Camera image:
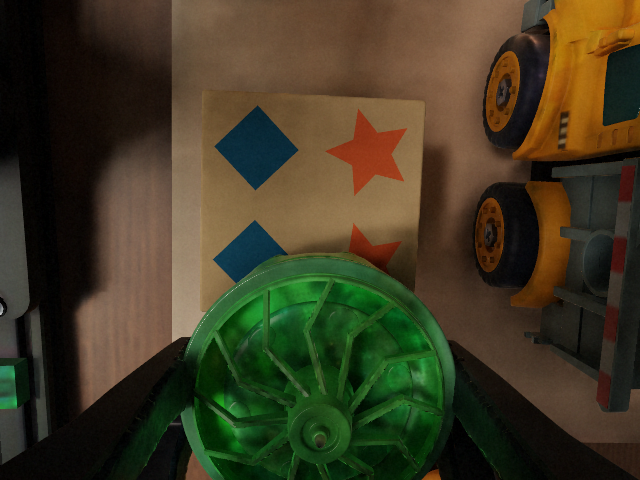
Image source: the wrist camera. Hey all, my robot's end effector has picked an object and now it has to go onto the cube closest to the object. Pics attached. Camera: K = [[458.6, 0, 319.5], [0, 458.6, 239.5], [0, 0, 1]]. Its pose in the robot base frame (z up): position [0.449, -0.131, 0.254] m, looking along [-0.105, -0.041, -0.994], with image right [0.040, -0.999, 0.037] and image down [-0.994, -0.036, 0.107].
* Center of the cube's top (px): [311, 207]
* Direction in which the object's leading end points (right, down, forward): [-0.02, -0.12, 0.99]
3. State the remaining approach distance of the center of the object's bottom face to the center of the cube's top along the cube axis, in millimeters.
Can't tell exactly from nearly end-on: probably 0 to 4 mm. A side view would help.
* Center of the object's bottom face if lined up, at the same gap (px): [311, 207]
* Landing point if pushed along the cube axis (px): [317, 353]
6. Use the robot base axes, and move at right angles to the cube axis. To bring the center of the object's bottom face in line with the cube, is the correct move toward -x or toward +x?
+x
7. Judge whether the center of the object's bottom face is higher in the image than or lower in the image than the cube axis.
Lower
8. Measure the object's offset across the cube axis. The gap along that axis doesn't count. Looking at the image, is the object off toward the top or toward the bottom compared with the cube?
It's off toward the bottom of the image.
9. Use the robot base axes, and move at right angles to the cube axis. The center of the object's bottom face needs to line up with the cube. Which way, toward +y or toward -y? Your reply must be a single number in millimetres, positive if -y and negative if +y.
-3
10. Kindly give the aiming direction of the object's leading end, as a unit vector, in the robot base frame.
[0.01, -0.02, -1.00]
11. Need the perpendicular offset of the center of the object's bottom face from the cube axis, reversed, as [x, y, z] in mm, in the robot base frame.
[33.4, 2.7, 0.0]
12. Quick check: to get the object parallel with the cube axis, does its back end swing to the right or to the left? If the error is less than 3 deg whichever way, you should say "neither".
neither
